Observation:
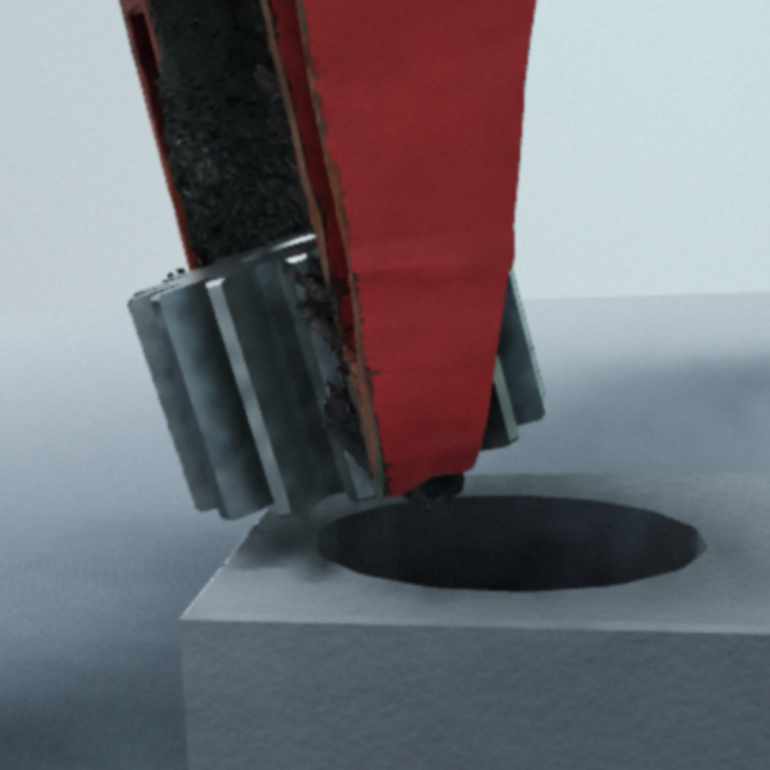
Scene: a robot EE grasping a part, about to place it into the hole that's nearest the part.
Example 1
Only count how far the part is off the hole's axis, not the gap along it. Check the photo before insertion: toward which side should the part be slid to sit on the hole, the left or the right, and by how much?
The right, 15 mm
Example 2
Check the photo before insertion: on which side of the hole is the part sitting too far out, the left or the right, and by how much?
The left, 15 mm
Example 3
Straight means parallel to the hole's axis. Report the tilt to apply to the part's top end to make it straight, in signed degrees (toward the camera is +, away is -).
-4°
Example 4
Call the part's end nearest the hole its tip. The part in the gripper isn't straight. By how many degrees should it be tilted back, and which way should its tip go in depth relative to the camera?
4°, tip toward the camera
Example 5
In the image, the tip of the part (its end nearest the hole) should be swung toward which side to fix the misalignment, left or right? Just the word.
left
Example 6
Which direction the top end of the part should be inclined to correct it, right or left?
It should be inclined to the right.
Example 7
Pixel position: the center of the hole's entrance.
(502, 536)
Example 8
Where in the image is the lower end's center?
(366, 451)
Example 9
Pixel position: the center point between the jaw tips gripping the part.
(364, 420)
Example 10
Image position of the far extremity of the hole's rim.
(493, 495)
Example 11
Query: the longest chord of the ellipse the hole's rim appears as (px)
388 px
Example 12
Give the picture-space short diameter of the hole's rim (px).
96 px
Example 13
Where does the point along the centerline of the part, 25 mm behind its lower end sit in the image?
(305, 243)
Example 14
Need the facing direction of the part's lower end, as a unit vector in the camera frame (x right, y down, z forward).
[0.30, 0.93, 0.22]
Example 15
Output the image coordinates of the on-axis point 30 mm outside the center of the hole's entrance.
(501, 274)
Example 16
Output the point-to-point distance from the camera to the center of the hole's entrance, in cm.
14.7 cm
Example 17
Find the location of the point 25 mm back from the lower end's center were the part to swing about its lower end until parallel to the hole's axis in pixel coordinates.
(360, 232)
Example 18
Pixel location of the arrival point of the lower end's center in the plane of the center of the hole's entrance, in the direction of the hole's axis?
(368, 537)
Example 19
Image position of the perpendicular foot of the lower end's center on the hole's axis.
(502, 448)
